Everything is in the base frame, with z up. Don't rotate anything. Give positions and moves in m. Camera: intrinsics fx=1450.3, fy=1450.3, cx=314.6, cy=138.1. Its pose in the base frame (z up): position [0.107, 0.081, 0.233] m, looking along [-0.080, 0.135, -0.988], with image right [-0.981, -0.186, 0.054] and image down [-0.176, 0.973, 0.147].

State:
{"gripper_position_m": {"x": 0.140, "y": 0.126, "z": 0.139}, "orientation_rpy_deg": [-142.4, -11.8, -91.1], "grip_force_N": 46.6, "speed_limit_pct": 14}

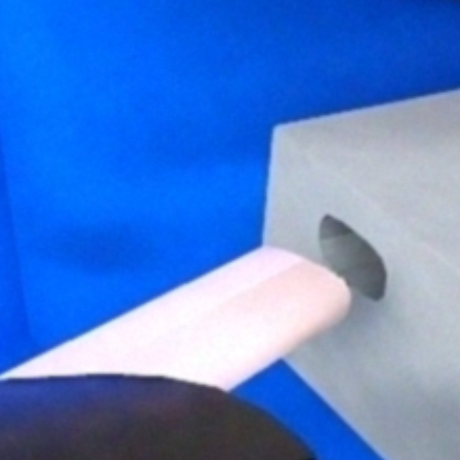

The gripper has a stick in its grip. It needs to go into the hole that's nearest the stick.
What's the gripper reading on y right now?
0.126 m
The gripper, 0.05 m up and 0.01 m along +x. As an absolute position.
{"x": 0.150, "y": 0.126, "z": 0.189}
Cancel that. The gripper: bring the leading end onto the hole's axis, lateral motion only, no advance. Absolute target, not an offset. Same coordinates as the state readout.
{"x": 0.142, "y": 0.126, "z": 0.136}
